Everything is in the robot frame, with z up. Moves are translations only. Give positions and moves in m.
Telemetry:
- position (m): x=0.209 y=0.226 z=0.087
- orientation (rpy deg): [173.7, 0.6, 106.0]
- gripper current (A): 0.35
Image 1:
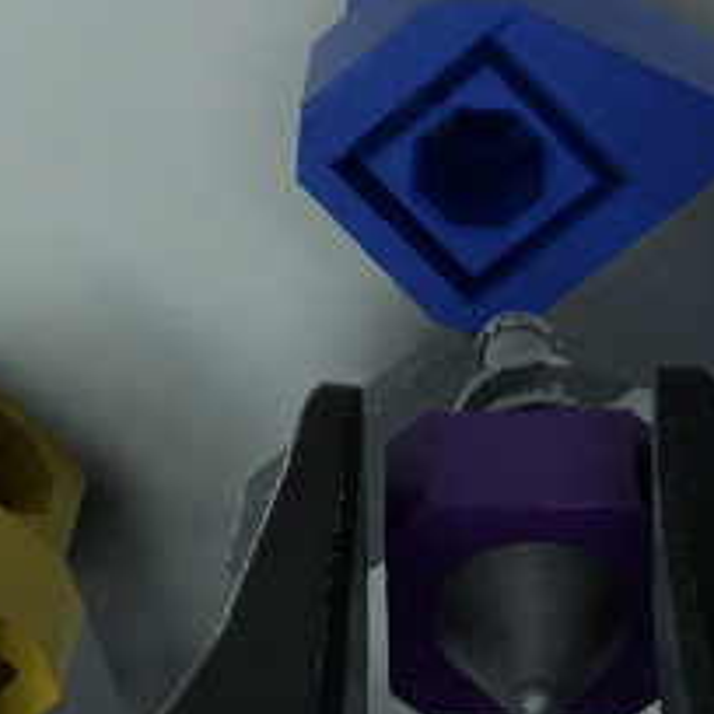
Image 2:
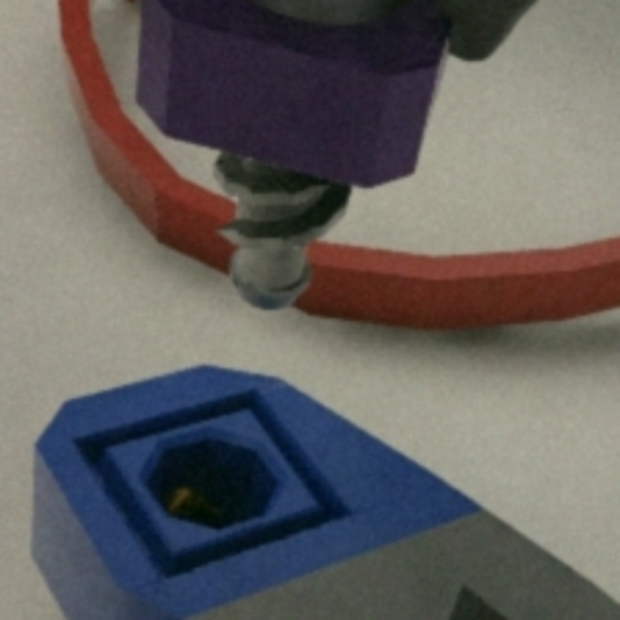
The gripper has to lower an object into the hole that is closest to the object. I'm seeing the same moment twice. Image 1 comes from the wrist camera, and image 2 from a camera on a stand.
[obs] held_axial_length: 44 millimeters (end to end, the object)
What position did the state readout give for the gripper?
x=0.209 y=0.226 z=0.087
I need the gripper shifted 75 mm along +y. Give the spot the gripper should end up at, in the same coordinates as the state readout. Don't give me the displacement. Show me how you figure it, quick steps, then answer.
Now at x=0.209 y=0.226 z=0.087
Move by x=0.000 y=0.075 z=0.000
x: 0.209 + 0.000 = 0.209
y: 0.226 + 0.075 = 0.301
z: 0.087 + 0.000 = 0.087
Final answer: x=0.209 y=0.301 z=0.087
